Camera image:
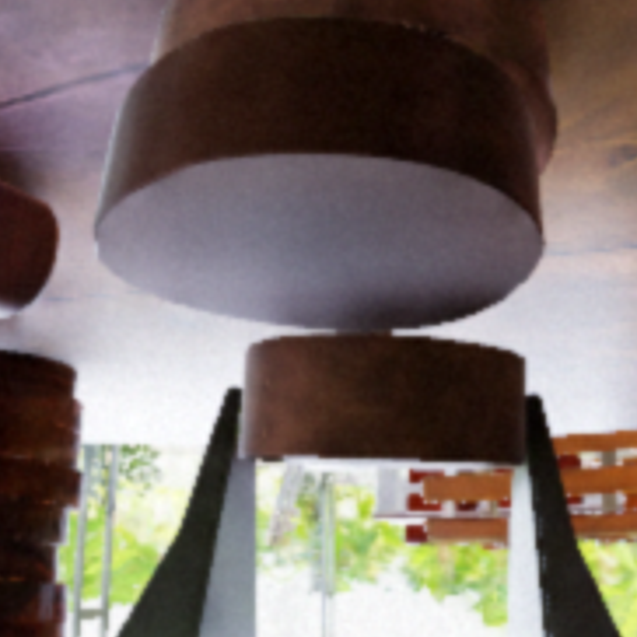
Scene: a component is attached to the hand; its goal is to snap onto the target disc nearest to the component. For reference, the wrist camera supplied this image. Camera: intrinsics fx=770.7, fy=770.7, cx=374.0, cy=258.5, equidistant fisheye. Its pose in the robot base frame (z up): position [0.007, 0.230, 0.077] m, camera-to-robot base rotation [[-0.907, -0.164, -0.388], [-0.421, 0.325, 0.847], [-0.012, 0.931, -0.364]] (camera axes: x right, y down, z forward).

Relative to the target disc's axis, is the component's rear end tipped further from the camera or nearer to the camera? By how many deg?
5 degrees further
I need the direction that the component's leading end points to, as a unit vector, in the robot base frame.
[0.01, -0.08, -1.00]
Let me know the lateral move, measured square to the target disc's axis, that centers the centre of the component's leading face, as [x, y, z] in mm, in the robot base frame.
[22.1, -27.7, 0.0]
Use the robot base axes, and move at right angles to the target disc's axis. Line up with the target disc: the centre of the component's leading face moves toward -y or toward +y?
-y
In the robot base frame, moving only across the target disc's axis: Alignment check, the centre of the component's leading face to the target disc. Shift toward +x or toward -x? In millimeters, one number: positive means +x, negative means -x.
22
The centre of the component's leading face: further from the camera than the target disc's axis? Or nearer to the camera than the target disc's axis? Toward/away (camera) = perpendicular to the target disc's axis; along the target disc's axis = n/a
further
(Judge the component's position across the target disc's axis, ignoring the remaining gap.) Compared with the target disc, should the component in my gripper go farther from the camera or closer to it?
It should go closer to the camera.
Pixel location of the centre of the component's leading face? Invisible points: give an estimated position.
(383, 363)
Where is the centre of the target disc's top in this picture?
(326, 268)
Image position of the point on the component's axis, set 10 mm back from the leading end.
(381, 417)
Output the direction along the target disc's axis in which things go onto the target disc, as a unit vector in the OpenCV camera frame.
[0.01, -0.93, 0.36]
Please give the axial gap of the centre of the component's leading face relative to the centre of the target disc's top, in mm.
5
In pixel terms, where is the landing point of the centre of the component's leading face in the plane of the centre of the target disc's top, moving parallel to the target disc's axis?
(383, 335)
